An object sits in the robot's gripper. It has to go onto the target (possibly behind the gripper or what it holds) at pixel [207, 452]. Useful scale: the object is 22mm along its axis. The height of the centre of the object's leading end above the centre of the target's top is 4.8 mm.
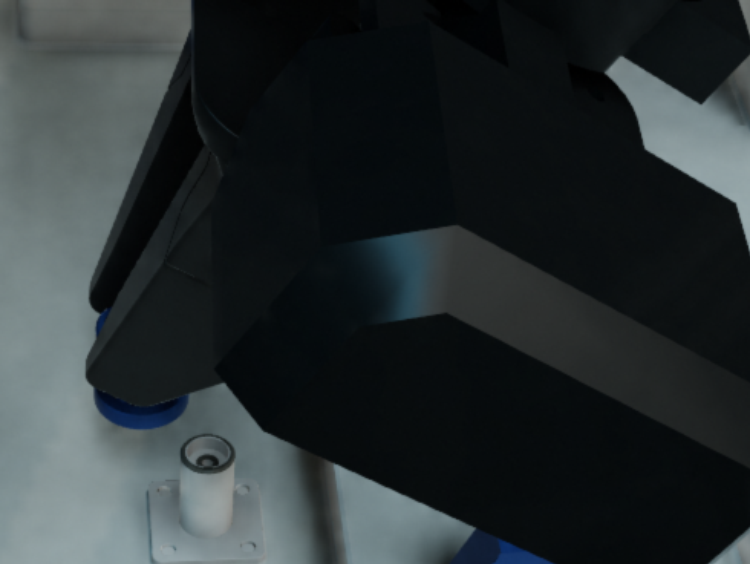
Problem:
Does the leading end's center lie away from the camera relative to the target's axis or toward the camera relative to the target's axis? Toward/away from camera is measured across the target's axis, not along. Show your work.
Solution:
Leading end at [141, 398], target at [207, 452]
Gap along the axis ≈ 4.8 mm
Pushed straight on, it lands at [141, 420]
Its miss has a component of 30.3 px away from the camera
Scale that way ≈ 4.59 px/mm
Offset = 30.3 / 4.59 = 6.6 mm
=> away
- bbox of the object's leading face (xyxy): [93, 366, 189, 432]
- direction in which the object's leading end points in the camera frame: [-0.11, 0.71, 0.70]
